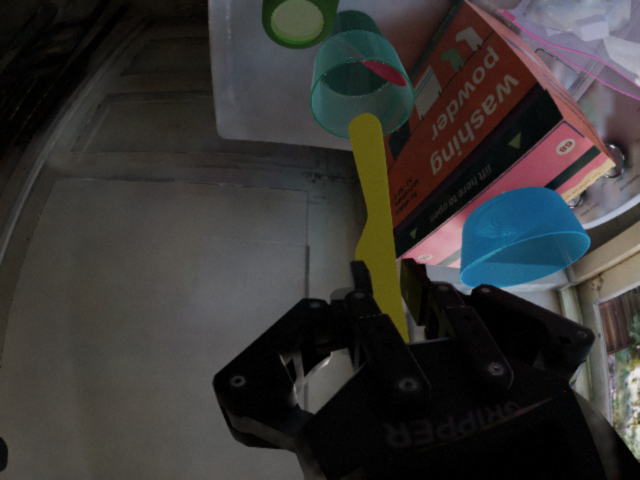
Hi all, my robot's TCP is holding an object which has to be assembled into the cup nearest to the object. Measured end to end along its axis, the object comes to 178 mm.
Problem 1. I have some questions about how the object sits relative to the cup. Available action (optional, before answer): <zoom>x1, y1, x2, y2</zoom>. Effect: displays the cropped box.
<zoom>250, 0, 450, 200</zoom>
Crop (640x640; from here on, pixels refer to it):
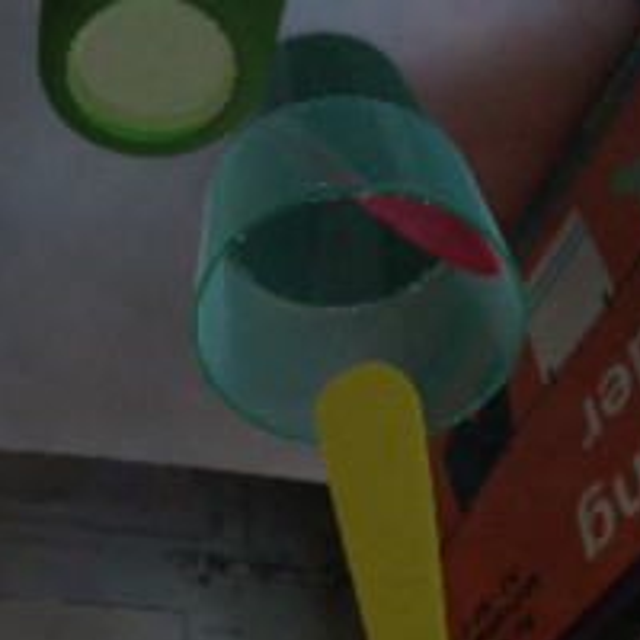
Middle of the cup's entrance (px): [361, 330]
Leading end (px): [367, 364]
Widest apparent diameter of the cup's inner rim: 323 px
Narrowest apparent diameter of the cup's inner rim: 250 px
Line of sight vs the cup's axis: 38°
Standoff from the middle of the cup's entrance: 14.3 mm
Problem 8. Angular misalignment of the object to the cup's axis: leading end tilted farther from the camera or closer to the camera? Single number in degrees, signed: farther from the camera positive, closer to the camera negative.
-4
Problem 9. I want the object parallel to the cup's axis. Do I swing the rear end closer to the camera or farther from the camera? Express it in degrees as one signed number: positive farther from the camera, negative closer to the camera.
-4
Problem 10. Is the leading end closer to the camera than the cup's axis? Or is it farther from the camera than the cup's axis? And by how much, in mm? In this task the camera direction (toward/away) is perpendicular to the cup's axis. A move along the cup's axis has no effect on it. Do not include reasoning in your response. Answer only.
0.1 mm closer
